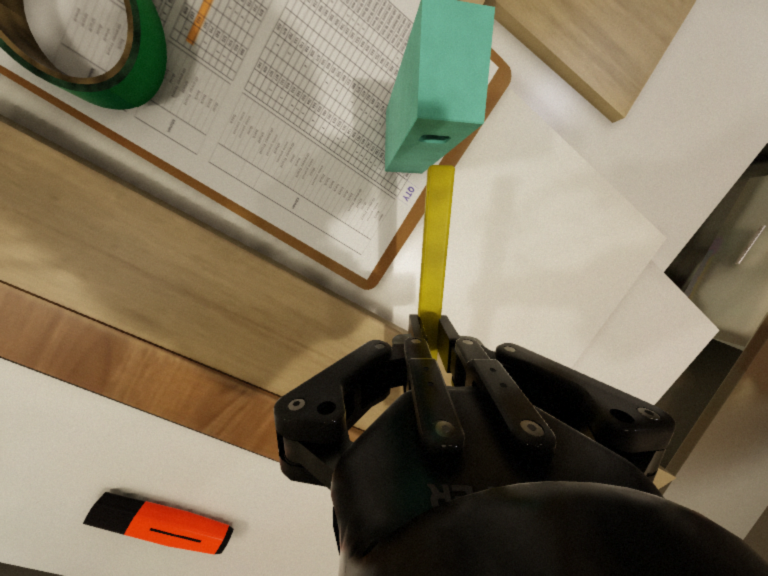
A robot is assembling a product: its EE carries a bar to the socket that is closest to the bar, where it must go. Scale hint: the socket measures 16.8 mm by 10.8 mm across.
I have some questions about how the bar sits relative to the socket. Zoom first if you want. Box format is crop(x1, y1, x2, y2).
crop(370, 130, 520, 280)
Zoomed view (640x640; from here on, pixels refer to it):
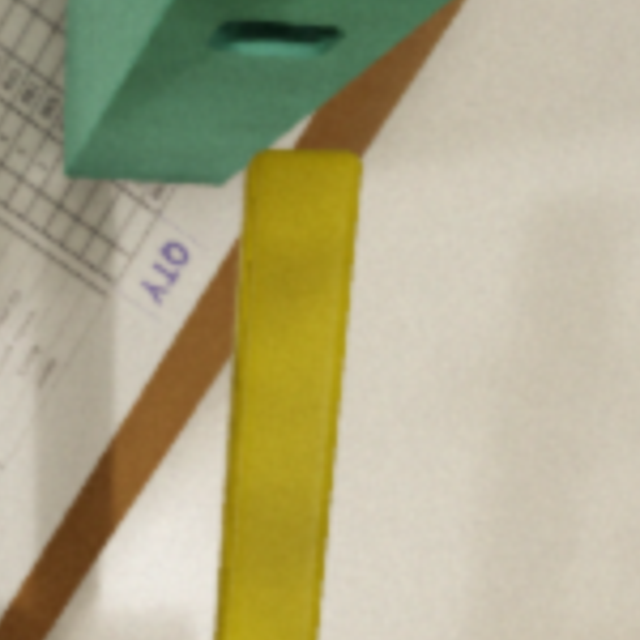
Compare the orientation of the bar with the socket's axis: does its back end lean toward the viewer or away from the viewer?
away
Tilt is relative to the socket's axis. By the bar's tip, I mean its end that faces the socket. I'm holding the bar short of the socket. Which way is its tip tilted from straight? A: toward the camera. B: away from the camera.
A
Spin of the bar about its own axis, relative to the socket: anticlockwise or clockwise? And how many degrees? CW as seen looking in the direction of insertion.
10° anticlockwise
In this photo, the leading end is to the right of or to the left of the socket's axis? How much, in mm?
5 mm right
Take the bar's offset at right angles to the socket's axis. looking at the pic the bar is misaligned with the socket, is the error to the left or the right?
to the right
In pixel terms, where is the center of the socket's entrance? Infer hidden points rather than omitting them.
[274, 39]
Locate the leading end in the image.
[303, 153]
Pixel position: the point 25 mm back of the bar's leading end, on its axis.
[288, 348]
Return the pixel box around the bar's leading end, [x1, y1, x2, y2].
[247, 145, 361, 160]
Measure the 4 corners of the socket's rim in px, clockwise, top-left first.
[225, 17], [353, 28], [319, 59], [200, 49]
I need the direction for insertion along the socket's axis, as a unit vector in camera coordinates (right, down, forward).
[0.02, -0.98, -0.21]
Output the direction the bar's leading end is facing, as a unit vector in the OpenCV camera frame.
[0.02, -0.96, -0.27]
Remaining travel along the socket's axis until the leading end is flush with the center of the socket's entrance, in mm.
13 mm
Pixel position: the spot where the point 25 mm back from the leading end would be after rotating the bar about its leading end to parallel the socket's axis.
[291, 348]
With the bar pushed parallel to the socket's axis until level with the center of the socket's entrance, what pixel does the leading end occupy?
[311, 42]
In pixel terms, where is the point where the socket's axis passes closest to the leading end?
[268, 150]
